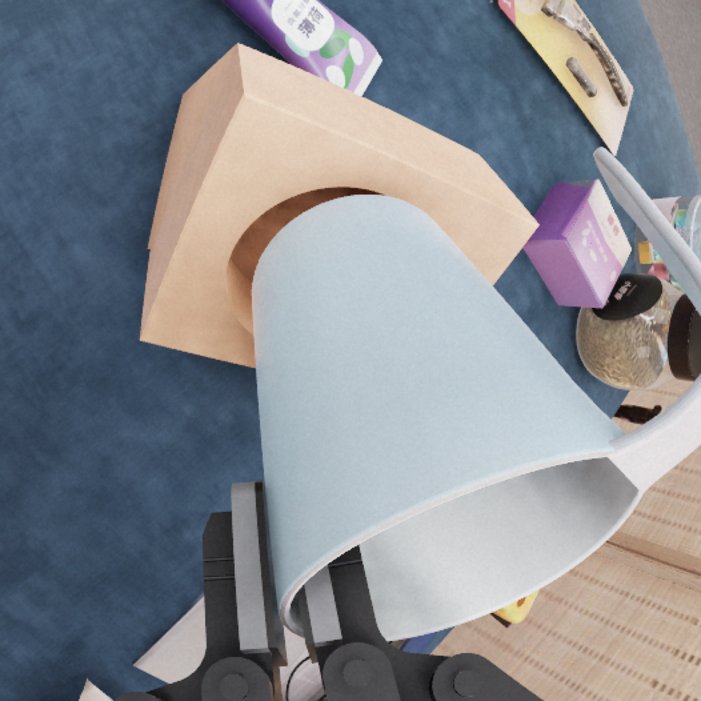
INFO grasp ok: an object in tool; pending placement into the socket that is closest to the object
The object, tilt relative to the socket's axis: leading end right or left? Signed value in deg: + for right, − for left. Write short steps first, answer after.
Leading end at x=352, y=281
50 mm back along its center line: x=400, y=395
If it were straight, that would be at x=392, y=400
The difference has a component of 8.5 px right
At about 3.86 px/mm, that's 8.5 / 3.86 = 2.2 mm
Its tail end leans asin(2.2 / 50) = 3° that way, so its leading end points left
Final answer: -3
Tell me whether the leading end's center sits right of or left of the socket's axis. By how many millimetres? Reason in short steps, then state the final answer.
Leading end at x=352, y=281, socket at x=331, y=279
Gap along the axis ≈ 8.3 mm
Pushed straight in, it lands at x=347, y=266
Its miss has a component of 19.3 px right
Scale that way ≈ 2.98 px/mm
Offset = 19.3 / 2.98 = 6.5 mm
Final answer: Right, 6.5 mm
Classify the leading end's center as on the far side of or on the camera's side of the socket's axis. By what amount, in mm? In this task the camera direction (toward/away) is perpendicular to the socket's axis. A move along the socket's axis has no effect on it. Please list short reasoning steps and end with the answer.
Leading end at x=352, y=281, socket at x=331, y=279
Gap along the axis ≈ 8.3 mm
Pushed straight in, it lands at x=347, y=266
Its miss has a component of 7.9 px towards the camera
Scale that way ≈ 2.3 px/mm
Offset = 7.9 / 2.3 = 3.4 mm
Final answer: Camera's side, 3.4 mm
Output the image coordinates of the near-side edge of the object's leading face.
x=327, y=198
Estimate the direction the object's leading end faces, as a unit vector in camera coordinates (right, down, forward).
[-0.23, -0.60, 0.76]
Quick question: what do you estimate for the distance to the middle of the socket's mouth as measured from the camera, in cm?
18.9 cm
